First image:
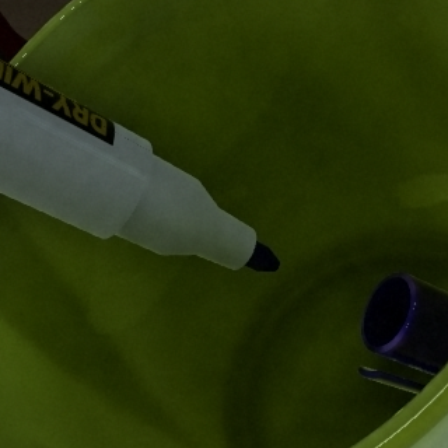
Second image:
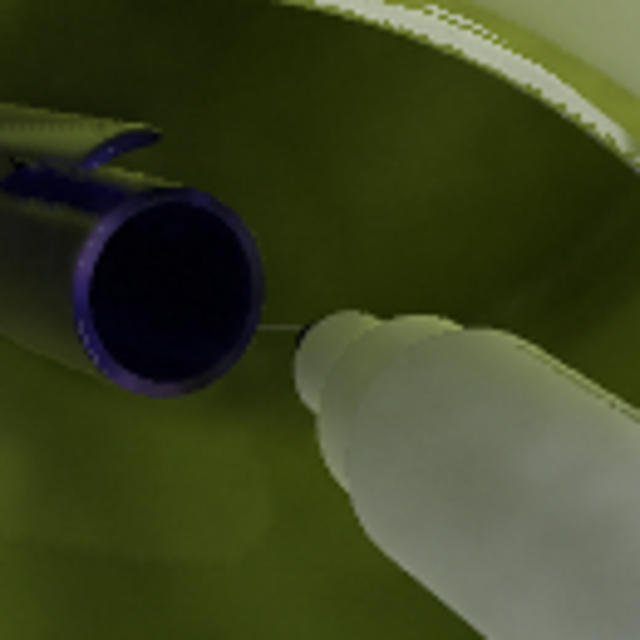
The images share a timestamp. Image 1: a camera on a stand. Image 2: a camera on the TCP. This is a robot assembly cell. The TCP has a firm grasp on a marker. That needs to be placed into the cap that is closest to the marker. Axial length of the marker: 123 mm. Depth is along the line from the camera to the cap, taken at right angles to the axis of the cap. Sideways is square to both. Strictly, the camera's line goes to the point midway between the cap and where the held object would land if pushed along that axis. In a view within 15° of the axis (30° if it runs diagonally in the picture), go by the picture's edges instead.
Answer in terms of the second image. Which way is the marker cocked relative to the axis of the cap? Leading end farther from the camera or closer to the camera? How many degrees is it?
Farther, 5.1°

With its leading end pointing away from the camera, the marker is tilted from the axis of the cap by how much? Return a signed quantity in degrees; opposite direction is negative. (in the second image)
5.1

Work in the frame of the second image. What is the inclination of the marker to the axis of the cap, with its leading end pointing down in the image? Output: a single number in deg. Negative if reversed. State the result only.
-7.1

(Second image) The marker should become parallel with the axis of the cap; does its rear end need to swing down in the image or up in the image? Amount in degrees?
Up, 7.1°

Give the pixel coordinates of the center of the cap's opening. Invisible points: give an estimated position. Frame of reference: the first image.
(386, 311)

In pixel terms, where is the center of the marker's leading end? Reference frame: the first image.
(278, 267)

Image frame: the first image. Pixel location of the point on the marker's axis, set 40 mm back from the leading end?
(44, 149)

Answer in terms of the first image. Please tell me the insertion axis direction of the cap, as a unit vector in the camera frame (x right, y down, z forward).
[0.82, 0.31, 0.49]

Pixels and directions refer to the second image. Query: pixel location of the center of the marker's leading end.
(308, 338)

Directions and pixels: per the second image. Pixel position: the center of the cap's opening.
(171, 292)

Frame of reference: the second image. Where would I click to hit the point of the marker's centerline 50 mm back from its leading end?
(615, 563)

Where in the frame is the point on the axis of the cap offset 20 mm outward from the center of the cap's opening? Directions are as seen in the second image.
(291, 331)

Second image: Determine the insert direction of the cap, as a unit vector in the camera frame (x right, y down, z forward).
[-0.38, 0.03, 0.93]

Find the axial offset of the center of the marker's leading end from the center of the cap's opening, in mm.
23.0 mm

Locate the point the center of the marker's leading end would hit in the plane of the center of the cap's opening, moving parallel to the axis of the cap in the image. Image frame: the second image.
(169, 292)

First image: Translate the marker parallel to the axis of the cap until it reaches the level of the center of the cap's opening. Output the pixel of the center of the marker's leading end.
(386, 312)
